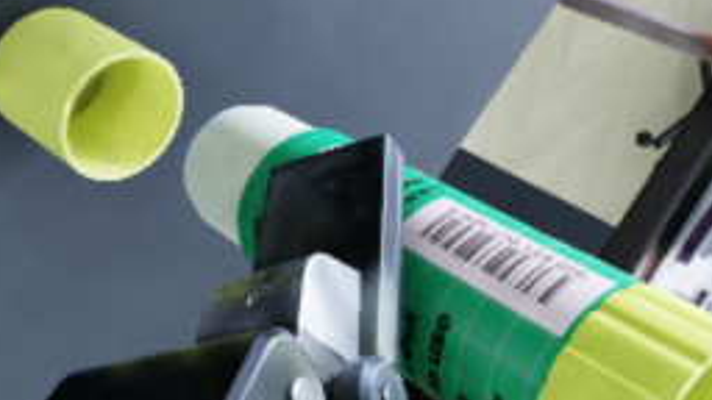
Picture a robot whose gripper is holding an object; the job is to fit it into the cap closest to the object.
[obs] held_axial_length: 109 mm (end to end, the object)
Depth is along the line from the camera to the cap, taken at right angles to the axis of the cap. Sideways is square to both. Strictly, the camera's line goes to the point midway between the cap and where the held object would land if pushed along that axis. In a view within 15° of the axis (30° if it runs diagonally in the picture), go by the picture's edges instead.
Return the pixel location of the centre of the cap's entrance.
(125, 117)
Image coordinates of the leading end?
(236, 162)
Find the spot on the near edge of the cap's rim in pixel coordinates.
(79, 89)
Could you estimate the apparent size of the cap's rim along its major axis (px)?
128 px
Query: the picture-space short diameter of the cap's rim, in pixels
97 px
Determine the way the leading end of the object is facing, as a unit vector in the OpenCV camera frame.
[-0.67, -0.35, 0.65]
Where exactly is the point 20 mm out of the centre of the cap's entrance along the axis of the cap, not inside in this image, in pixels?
(183, 155)
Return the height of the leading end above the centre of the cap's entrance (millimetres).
28.2 mm
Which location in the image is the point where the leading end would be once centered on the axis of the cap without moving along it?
(209, 171)
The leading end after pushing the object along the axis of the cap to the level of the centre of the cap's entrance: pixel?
(152, 110)
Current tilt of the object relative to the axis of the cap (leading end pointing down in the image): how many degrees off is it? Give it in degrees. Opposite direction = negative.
0
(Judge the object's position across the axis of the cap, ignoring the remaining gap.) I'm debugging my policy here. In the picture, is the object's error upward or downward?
Upward
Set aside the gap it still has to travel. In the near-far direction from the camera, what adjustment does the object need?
Move it nearer the camera.
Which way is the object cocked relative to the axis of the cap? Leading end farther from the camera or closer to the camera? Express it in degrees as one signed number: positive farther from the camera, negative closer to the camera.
13
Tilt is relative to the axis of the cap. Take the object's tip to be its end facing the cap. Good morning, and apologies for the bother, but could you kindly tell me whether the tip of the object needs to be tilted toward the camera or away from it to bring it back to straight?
Toward
